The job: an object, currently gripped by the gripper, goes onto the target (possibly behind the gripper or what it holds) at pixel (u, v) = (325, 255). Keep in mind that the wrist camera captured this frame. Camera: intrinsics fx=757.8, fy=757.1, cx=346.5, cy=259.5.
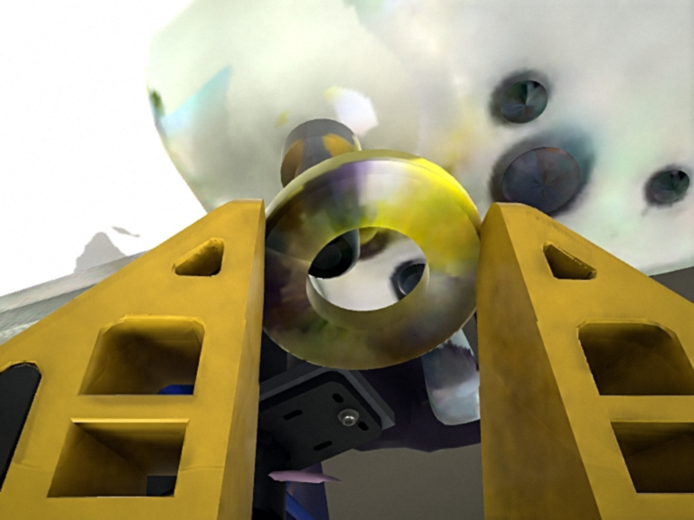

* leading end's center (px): (363,260)
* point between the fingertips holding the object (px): (375,217)
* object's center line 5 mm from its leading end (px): (365,278)
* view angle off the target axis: 37°
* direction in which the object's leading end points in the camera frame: [-0.04, -0.53, 0.85]
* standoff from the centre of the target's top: 4.1 mm
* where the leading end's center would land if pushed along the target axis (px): (362,244)
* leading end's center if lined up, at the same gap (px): (326,271)

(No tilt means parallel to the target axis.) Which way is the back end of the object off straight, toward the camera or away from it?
Toward the camera, by 6°.

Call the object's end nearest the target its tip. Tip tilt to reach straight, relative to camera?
6° toward the camera.

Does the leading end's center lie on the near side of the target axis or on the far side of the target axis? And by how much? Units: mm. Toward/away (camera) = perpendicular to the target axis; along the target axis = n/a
near side, 1.8 mm
